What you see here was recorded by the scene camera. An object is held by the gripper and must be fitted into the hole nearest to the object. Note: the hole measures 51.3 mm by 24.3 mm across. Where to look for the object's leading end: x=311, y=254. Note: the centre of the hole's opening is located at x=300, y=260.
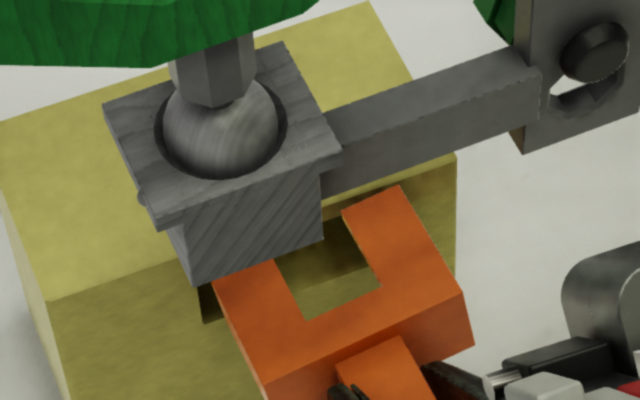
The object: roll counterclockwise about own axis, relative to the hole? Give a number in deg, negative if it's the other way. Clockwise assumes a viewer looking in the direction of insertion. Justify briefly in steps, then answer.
Across its leading end, its midline runs from x=216, y=297 to x=405, y=211
Matched to the hole, that would run from x=214, y=289 to x=407, y=219
So it's rolled about 7° counterclockwise
Answer: 7

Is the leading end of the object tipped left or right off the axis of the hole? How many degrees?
left, 2 degrees

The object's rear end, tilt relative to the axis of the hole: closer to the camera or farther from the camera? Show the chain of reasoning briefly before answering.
If it were straight, the object would be seen about 57° from end-on
It's seen about 52° from end-on
Its rear end leans 57 - 52 = 5° closer to the camera, so its leading end points farther from the camera
Answer: closer

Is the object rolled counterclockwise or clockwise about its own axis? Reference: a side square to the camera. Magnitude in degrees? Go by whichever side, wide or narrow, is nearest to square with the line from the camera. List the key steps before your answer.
Across its leading end, its midline runs from x=216, y=297 to x=405, y=211
Square to the camera, that would run from x=220, y=304 to x=403, y=204
So it's rolled about 6° clockwise
Answer: clockwise, 6 degrees

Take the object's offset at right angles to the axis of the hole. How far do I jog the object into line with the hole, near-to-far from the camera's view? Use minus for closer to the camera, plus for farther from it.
+9.4 mm

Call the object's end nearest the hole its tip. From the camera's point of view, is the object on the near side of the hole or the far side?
The near side.

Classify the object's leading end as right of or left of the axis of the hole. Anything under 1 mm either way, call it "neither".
right

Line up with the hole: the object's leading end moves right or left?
left
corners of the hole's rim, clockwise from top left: x=193, y=266, x=400, y=194, x=401, y=254, x=203, y=325
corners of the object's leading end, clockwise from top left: x=206, y=271, x=398, y=183, x=412, y=238, x=227, y=323
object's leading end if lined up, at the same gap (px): x=309, y=279
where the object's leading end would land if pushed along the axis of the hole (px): x=302, y=234
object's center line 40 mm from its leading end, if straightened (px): x=378, y=391
